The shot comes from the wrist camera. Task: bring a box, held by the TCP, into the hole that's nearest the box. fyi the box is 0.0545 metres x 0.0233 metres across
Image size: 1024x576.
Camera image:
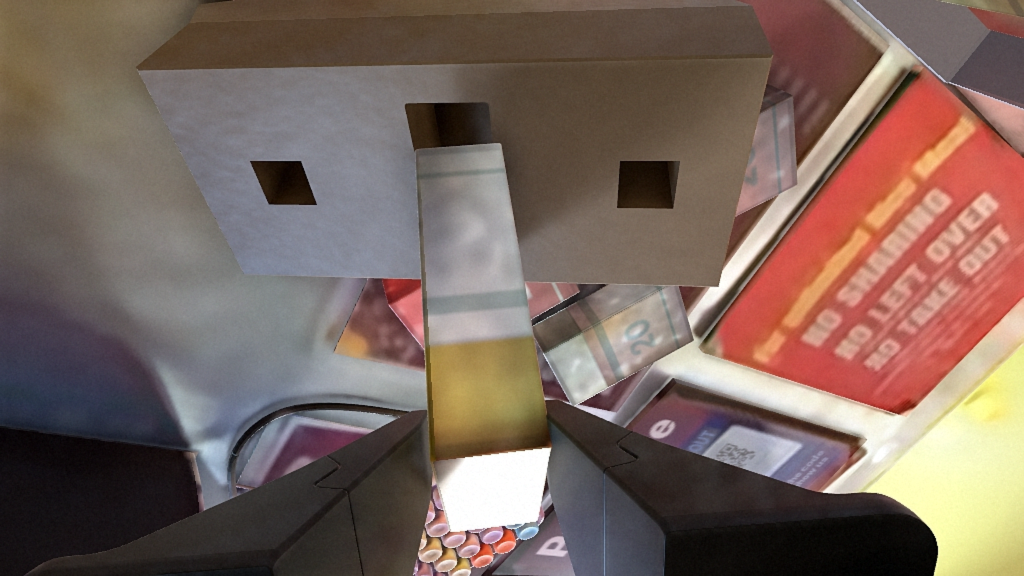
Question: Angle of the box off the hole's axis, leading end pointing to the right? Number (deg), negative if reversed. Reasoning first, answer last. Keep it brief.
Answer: Leading end at (463, 214)
50 mm back along its center line: (478, 358)
If it were straight, that would be at (429, 340)
The difference has a component of 53.5 px to the right
At about 3.98 px/mm, that's 53.5 / 3.98 = 13.4 mm
Its back end leans asin(13.4 / 50) = 16° that way, so its leading end points to the left
So: -16
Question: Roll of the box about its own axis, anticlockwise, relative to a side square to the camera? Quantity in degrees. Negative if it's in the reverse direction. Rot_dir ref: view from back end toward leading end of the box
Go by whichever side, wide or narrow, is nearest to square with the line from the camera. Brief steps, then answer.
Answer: Across its leading end, its midline runs from (424, 217) to (501, 211)
Square to the camera, that would run from (424, 217) to (501, 210)
So it's rolled about 1° clockwise
So: -1
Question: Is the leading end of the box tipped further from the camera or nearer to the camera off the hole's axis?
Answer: Nearer
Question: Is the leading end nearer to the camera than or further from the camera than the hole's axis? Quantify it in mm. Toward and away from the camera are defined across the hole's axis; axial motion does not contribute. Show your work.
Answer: Leading end at (463, 214), hole at (458, 184)
Gap along the axis ≈ 11.2 mm
Pushed straight in, it lands at (468, 192)
Its miss has a component of 4.6 px further from the camera
Scale that way ≈ 2.55 px/mm
Offset = 4.6 / 2.55 = 1.8 mm
So: Further, 1.8 mm
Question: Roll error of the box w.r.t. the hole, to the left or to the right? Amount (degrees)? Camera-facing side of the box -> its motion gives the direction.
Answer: Right, 5°
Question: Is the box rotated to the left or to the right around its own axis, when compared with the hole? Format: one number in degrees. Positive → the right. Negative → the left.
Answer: 5
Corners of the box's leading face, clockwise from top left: (414, 148), (501, 142), (501, 265), (432, 271)
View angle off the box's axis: 48°
